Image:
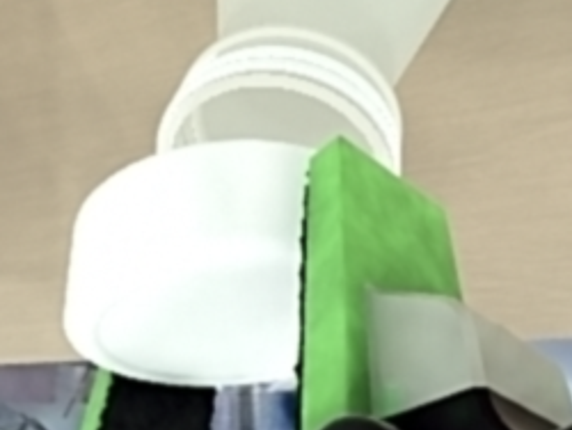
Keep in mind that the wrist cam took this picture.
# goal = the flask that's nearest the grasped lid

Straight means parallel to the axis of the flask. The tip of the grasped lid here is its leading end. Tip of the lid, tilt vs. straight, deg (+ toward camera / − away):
10°

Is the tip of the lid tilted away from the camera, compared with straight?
No

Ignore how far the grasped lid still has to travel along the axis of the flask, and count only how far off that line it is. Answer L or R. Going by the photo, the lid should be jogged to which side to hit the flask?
R

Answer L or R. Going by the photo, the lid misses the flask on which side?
L

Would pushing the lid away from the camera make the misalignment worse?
Yes

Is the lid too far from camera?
Yes

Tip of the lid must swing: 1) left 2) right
2
